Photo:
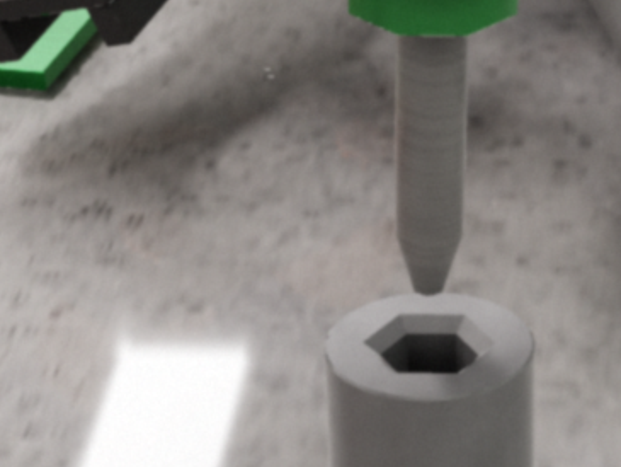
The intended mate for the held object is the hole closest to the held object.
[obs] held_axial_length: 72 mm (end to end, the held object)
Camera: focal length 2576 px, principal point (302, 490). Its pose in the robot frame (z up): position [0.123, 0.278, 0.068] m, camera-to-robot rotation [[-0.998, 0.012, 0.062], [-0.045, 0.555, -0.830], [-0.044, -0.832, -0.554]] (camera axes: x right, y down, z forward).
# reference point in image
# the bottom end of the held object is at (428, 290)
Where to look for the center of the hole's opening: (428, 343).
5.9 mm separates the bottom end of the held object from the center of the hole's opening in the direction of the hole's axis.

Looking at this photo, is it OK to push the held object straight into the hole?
Yes. It's lined up and straight, so guide it straight in.

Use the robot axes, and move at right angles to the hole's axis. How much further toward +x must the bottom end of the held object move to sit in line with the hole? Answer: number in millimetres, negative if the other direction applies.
0.1

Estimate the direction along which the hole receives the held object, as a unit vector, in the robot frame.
[0.00, 0.00, -1.00]

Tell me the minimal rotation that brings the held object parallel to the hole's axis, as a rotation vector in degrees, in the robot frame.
[1, 2, 0]

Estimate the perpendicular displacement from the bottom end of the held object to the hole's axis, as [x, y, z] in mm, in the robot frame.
[0.1, 0.7, 0.0]

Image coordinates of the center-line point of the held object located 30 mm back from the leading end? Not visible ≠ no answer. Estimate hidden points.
(432, 20)

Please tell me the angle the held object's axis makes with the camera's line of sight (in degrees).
59°

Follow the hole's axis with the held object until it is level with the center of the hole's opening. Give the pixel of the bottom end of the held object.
(429, 339)

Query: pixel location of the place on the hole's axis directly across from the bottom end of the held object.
(427, 293)
